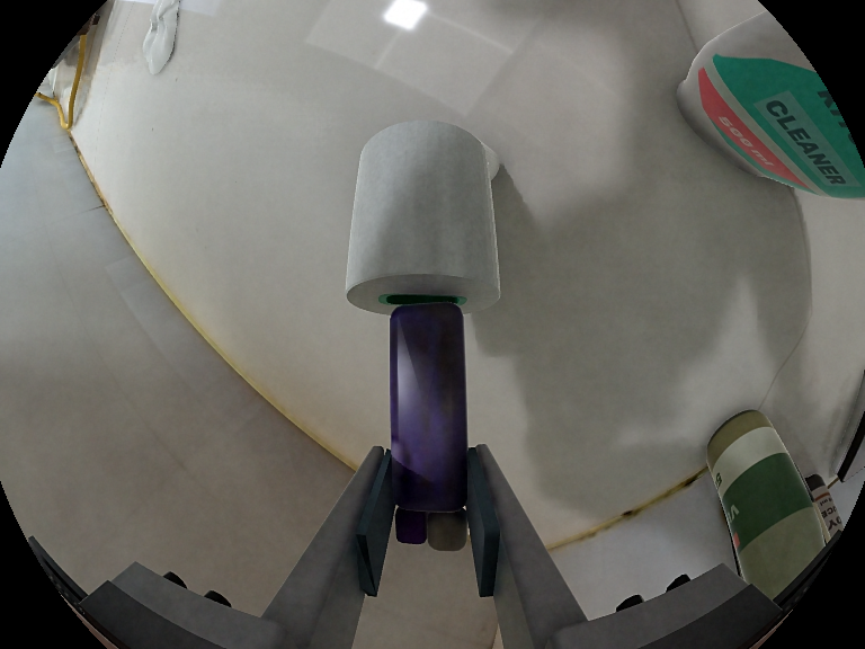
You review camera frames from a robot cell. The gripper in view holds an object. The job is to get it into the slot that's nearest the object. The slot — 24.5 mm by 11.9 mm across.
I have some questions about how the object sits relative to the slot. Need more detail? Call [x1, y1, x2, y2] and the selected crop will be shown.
[300, 270, 620, 590]
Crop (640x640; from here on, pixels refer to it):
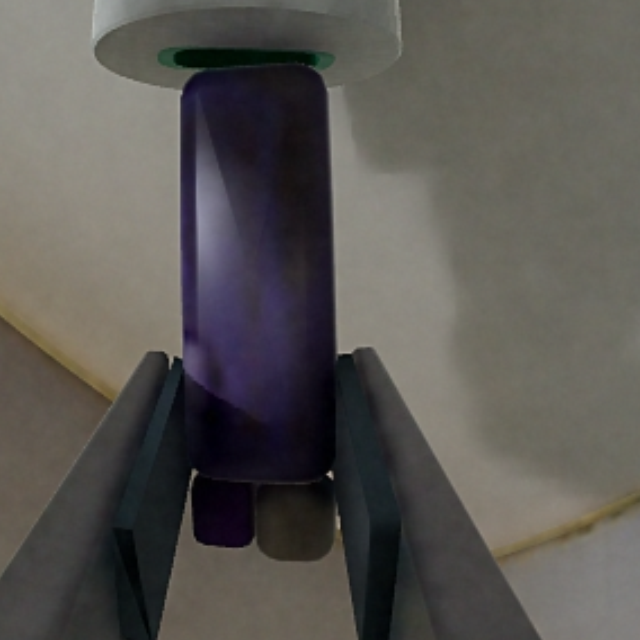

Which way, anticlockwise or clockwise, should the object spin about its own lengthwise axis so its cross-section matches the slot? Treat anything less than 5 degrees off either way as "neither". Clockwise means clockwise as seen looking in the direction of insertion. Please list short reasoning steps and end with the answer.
Across its leading end, its midline runs from (193, 72) to (316, 63)
Matched to the slot, that would run from (191, 67) to (315, 69)
So it's rolled about 18° anticlockwise
Answer: clockwise

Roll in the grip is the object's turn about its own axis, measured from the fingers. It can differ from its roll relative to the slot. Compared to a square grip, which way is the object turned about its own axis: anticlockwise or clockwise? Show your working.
Across its leading end, its midline runs from (193, 72) to (316, 63)
Square in the fingers, that would run from (191, 69) to (317, 66)
So it's rolled about 10° anticlockwise
Answer: anticlockwise

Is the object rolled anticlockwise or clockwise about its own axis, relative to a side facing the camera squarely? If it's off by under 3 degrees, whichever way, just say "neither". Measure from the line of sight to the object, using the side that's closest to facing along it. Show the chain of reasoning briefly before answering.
Across its leading end, its midline runs from (193, 72) to (316, 63)
Square to the camera, that would run from (191, 69) to (316, 67)
So it's rolled about 11° anticlockwise
Answer: anticlockwise

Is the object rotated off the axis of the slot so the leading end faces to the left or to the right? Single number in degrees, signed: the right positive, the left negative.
-1

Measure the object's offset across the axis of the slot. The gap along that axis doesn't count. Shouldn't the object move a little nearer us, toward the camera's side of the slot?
No

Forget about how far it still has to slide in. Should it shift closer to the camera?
No

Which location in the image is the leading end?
(254, 68)

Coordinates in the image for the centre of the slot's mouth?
(246, 60)

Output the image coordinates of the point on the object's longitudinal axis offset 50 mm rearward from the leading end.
(260, 383)

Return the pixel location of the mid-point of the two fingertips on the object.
(261, 414)

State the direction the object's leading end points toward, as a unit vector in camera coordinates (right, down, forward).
[-0.02, -0.98, 0.21]

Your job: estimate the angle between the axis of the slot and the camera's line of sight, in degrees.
74 degrees

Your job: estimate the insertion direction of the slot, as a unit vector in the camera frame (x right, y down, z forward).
[0.00, -0.98, 0.20]

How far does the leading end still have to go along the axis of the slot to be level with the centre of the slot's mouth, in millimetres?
2.2 mm

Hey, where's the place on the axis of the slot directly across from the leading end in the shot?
(246, 73)

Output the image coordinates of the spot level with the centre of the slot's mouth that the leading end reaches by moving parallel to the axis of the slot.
(254, 54)

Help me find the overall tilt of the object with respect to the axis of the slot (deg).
1 degree
